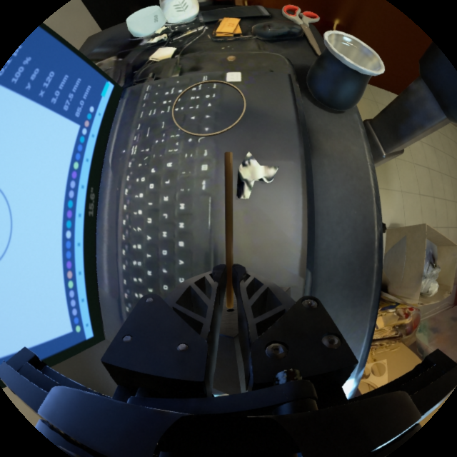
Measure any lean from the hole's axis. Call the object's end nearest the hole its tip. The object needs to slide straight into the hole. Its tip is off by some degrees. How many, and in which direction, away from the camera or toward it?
11 degrees, away from the camera.
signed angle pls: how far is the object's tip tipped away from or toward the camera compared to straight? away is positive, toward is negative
+11°
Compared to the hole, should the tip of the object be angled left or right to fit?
Right.
